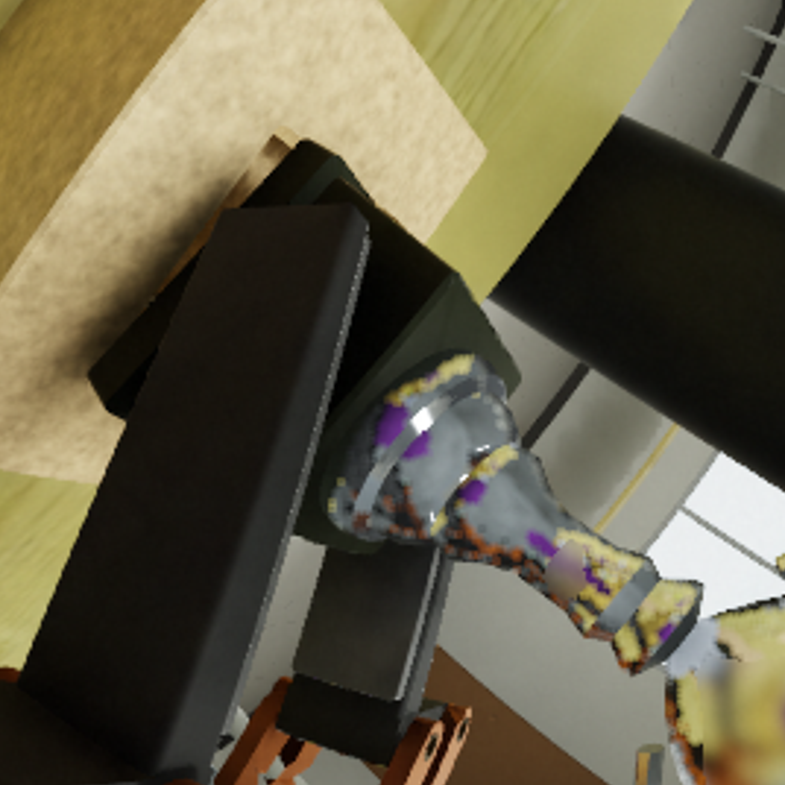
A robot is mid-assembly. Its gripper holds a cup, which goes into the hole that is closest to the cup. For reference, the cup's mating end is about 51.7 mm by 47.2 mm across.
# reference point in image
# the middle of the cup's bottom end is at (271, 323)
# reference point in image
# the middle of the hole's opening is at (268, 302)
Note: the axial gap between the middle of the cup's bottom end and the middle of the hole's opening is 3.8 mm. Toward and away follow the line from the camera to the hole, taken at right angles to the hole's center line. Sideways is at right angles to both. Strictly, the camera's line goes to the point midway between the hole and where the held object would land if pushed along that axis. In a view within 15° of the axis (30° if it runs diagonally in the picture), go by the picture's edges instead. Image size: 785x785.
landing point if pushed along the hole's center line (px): (259, 310)

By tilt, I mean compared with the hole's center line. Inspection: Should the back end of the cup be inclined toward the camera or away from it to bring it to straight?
The back end should be inclined 5° away from the camera.

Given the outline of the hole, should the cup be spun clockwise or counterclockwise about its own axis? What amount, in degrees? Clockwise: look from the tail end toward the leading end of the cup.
10 degrees counterclockwise

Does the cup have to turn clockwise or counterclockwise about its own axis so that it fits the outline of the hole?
counterclockwise
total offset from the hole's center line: 2 mm
